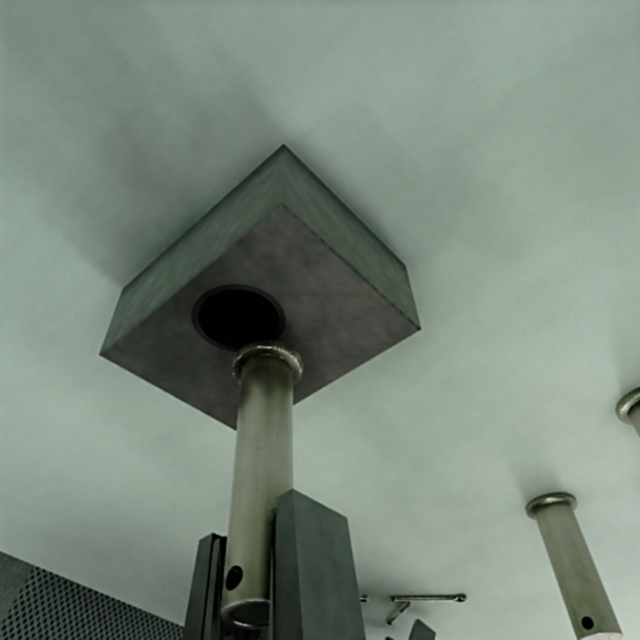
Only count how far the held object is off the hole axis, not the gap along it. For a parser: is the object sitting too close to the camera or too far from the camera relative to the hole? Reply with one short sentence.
It is too far from the camera.
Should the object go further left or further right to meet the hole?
left
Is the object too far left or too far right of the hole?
right
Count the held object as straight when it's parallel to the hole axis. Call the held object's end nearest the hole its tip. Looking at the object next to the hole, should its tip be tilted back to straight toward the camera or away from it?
Its tip should be tilted back toward the camera.
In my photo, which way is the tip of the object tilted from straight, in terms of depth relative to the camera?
Away from the camera
